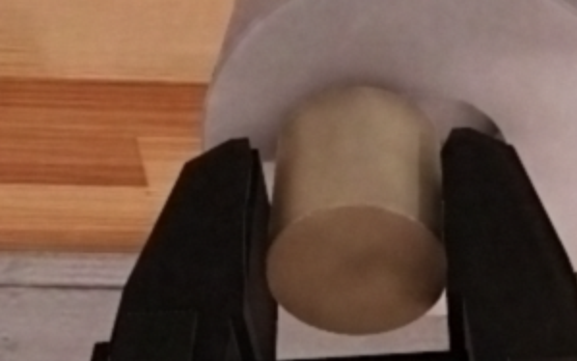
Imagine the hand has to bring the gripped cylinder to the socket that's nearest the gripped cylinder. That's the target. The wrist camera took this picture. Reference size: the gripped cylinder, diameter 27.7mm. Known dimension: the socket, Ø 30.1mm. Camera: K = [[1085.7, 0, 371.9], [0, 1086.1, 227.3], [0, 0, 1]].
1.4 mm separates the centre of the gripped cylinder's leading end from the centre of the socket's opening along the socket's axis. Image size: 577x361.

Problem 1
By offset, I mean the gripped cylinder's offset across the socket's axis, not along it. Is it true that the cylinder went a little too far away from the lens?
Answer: No
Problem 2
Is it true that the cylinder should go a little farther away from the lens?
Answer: Yes
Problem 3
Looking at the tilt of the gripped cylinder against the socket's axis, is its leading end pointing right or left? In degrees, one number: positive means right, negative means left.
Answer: -3.8
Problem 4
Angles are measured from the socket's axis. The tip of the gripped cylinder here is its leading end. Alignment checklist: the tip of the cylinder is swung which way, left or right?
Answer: left
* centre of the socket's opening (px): (422,164)
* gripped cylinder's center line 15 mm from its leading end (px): (358,210)
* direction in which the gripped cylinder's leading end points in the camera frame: [0.00, -0.67, 0.74]
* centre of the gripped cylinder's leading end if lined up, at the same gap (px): (421,169)
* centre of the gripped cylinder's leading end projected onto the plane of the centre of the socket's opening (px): (359,147)
